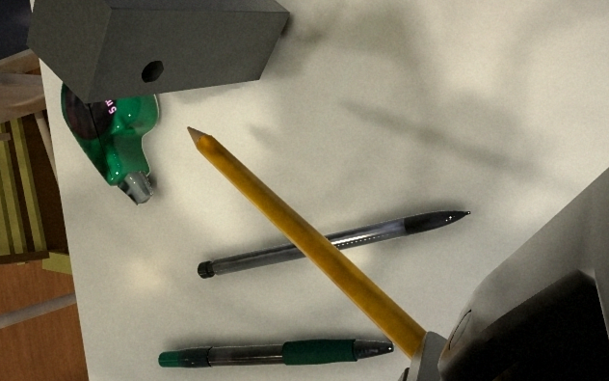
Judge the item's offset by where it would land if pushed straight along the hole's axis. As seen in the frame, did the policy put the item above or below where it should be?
Below
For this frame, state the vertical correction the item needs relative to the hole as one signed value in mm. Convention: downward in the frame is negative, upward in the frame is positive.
+6.1 mm
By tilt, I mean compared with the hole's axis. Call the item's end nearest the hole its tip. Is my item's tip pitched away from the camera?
Yes.
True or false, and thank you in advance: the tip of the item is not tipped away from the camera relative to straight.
False
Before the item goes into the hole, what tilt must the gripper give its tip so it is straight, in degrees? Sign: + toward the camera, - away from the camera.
+23°
